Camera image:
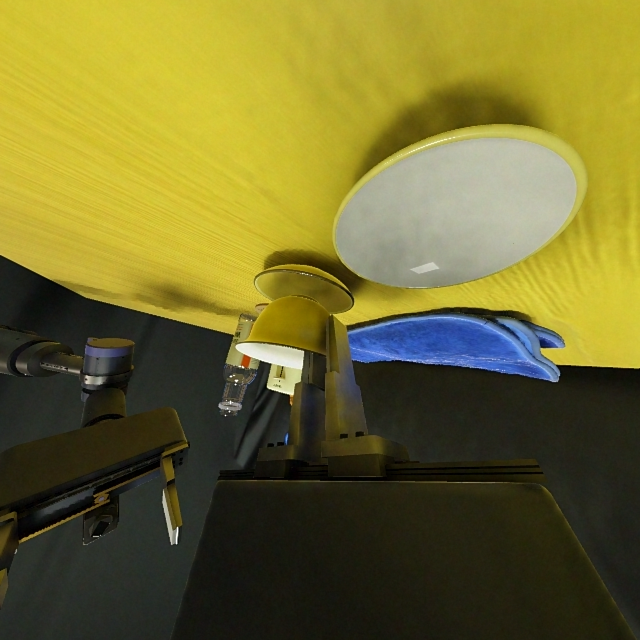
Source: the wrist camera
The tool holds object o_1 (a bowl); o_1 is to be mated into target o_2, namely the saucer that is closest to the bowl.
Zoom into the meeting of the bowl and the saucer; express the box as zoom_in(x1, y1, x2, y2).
zoom_in(190, 230, 380, 420)
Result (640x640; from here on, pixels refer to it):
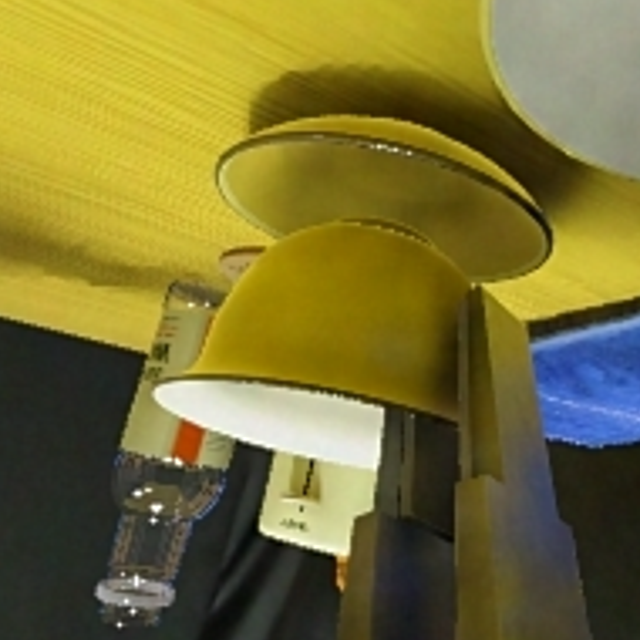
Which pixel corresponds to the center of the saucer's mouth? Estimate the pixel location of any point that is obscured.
(384, 227)
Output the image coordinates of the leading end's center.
(381, 246)
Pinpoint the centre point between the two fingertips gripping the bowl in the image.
(459, 328)
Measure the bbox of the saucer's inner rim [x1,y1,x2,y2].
[222, 143, 544, 282]
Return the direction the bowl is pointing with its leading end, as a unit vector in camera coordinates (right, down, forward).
[0.17, -0.91, 0.39]
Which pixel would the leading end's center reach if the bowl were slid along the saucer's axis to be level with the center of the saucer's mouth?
(384, 232)
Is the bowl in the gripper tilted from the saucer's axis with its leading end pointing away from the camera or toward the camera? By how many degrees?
Away, 8°
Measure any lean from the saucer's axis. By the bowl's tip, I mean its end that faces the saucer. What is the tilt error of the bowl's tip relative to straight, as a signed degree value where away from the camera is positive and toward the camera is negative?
+8°
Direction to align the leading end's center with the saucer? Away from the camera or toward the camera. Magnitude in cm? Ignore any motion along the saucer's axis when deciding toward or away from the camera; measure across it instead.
Unclear from this view: somewhere between 0.60 cm toward and 0.60 cm away. A closer look or another angle would help.
